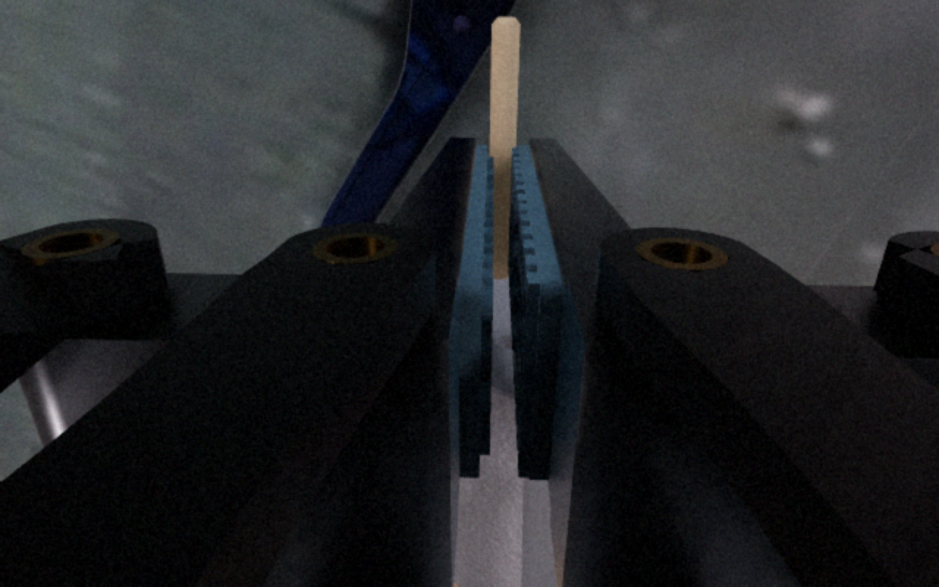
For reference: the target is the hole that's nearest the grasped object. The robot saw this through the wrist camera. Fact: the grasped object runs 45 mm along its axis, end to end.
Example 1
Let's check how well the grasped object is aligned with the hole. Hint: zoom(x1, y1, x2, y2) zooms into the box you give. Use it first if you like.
zoom(360, 130, 690, 460)
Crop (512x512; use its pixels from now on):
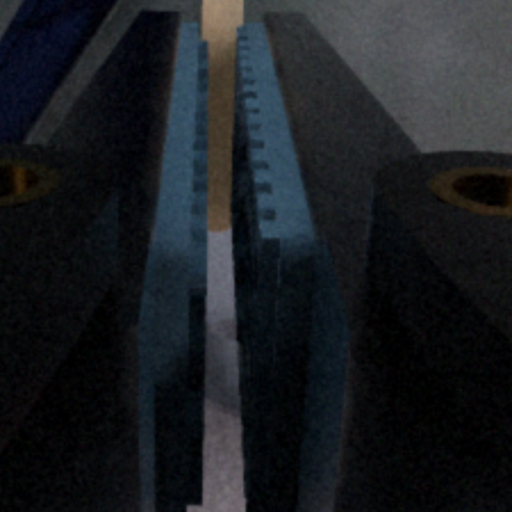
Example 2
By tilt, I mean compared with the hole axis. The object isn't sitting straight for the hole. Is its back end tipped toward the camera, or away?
Toward
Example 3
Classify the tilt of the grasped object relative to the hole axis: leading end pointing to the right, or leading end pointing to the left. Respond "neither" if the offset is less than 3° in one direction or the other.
neither
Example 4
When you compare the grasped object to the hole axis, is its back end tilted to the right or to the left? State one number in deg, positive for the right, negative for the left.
+1
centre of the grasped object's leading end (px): (217, 227)
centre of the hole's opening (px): (238, 329)
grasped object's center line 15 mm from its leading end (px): (220, 108)
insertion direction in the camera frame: [0.02, 0.93, 0.36]
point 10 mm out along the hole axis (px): (239, 255)
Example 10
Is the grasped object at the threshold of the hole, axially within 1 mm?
no
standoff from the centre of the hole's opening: 14 mm
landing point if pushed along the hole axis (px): (216, 329)
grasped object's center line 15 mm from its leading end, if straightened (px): (217, 105)
